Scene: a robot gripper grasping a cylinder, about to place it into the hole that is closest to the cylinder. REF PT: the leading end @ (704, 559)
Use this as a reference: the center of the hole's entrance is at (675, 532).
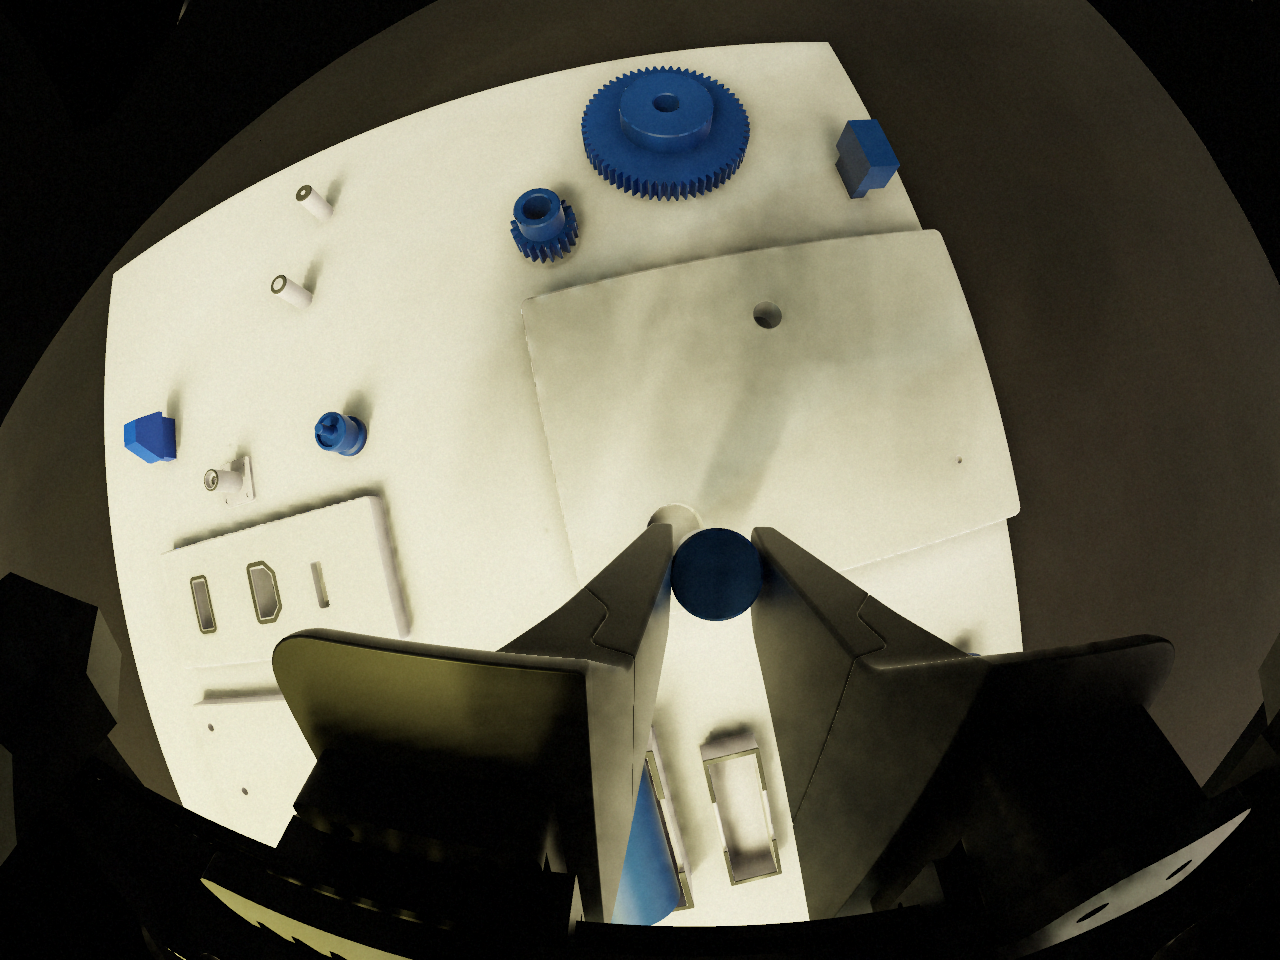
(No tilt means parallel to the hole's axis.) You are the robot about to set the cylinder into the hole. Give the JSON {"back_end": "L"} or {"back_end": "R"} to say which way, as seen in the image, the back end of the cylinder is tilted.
{"back_end": "L"}
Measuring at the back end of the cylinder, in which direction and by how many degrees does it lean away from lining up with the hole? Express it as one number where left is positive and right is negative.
+3°
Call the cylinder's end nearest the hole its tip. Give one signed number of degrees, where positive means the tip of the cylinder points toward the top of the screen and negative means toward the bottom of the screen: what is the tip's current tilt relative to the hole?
-2
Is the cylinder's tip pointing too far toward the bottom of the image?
Yes
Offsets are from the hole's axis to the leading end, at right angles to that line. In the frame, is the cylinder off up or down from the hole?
down
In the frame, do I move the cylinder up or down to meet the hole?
up
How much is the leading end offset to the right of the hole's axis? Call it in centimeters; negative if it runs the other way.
0.7
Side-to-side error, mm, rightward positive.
7 mm
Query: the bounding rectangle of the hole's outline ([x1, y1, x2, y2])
[646, 503, 703, 561]
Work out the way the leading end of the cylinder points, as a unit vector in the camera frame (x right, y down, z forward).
[0.07, 0.09, 0.99]
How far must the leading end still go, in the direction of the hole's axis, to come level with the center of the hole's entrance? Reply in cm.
Hard to tell when looking along the axis: probably 1.4 to 3.1 cm. A side view would settle it.
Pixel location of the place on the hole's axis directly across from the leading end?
(678, 535)
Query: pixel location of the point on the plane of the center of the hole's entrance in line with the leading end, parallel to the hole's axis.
(698, 553)
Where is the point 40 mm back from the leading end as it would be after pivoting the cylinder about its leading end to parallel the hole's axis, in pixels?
(725, 578)
